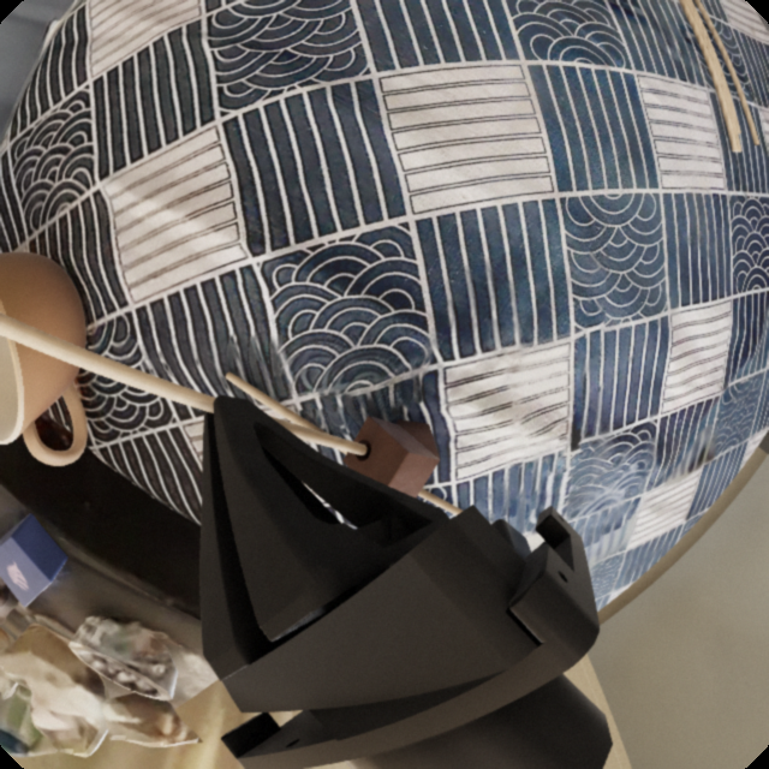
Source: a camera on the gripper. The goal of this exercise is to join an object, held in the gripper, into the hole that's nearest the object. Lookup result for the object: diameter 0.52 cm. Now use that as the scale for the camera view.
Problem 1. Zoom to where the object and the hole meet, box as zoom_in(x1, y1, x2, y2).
zoom_in(280, 370, 410, 500)
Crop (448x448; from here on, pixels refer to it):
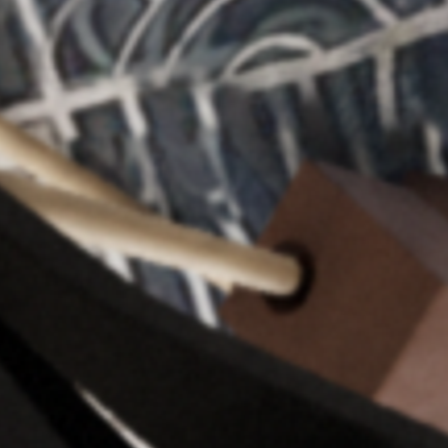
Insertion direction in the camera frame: [0.69, 0.29, 0.67]
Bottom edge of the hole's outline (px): [278, 315]
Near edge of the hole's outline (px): [313, 282]
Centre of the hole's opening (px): [287, 276]
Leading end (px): [288, 276]
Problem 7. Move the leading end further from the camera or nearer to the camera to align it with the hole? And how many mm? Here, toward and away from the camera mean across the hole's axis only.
2.9 mm further
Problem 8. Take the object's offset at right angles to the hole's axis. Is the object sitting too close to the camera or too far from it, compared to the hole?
Too close
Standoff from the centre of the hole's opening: 2.4 mm
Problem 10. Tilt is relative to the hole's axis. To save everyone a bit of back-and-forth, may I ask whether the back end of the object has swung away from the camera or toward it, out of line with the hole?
Toward
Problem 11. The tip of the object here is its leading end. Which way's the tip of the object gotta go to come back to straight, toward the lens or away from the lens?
Toward
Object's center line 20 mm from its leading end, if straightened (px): [172, 248]
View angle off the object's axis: 41°
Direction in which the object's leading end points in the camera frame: [0.58, 0.31, 0.75]
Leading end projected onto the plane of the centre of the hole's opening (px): [300, 279]
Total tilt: 8°
